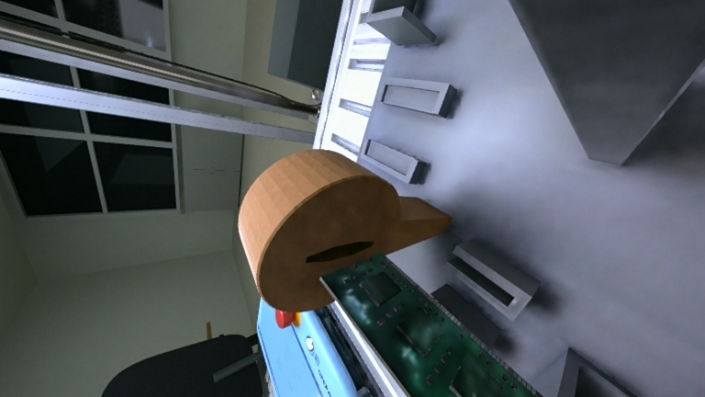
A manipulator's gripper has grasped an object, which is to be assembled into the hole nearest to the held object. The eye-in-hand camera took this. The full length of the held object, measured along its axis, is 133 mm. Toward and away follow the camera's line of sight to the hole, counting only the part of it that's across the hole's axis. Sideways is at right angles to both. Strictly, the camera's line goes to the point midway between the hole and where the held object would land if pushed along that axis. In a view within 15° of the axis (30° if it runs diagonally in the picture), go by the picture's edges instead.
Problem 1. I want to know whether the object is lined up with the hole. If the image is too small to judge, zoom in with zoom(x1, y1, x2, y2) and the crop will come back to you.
zoom(240, 157, 480, 397)
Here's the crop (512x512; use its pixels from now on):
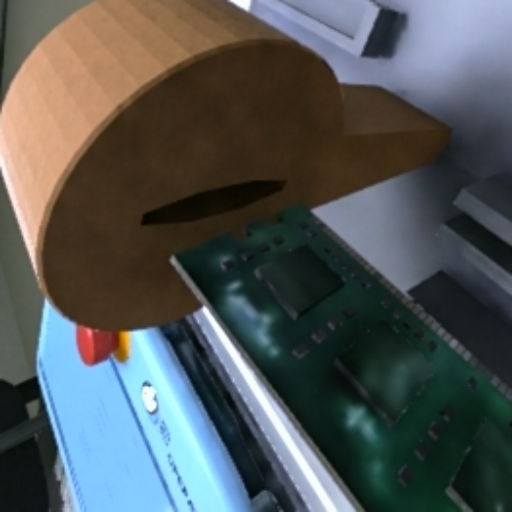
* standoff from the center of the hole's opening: 9.1 mm
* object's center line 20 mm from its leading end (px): (338, 325)
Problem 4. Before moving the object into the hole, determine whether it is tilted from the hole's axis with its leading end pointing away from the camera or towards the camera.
towards
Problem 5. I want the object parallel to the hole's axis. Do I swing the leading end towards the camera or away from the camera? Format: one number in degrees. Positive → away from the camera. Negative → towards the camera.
4.4
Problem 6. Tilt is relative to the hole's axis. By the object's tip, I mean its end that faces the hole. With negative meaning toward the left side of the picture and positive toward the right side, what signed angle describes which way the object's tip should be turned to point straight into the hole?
+3.1°
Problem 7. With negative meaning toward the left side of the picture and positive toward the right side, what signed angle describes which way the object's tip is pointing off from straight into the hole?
-3.1°
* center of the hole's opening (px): (222, 200)
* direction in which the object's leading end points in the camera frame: [-0.63, -0.48, 0.61]
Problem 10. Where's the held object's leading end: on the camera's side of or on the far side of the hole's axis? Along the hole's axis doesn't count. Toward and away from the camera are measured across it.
camera's side
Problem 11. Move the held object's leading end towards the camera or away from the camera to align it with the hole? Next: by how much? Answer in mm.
3.3 mm away
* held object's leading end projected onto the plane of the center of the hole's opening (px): (215, 192)
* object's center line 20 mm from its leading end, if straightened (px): (331, 329)
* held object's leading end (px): (244, 227)
